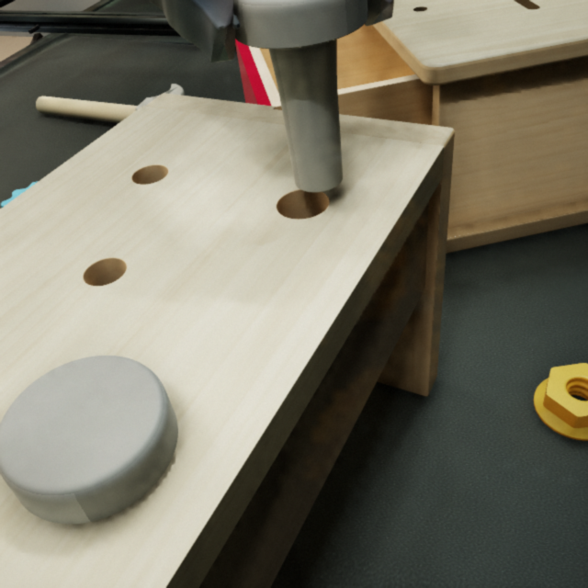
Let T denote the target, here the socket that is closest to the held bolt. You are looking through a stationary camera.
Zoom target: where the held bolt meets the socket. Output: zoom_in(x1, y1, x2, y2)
zoom_in(190, 0, 480, 290)
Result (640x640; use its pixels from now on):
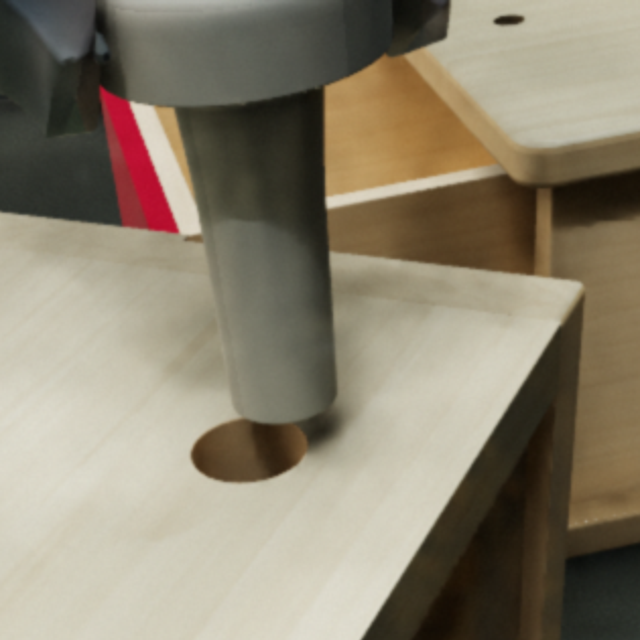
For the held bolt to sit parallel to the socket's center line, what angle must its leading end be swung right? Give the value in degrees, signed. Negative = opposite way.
-1
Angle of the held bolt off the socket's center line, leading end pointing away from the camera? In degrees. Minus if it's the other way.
-1
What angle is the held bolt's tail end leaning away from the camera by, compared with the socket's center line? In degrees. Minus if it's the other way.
1
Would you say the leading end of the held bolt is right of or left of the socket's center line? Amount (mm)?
right, 6 mm
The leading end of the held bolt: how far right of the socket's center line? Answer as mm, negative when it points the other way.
6
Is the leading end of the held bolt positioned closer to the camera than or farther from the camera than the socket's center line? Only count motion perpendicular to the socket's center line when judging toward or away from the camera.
farther
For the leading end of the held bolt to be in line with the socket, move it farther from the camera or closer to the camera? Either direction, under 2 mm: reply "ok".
closer
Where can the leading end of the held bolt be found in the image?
x=284, y=397
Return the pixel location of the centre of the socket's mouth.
x=249, y=448
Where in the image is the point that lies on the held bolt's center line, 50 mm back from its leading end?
x=238, y=7
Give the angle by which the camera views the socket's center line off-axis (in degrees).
57°
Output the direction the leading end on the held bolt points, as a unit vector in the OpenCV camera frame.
[0.13, 0.75, 0.64]
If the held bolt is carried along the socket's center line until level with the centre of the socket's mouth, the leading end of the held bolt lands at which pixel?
x=288, y=433
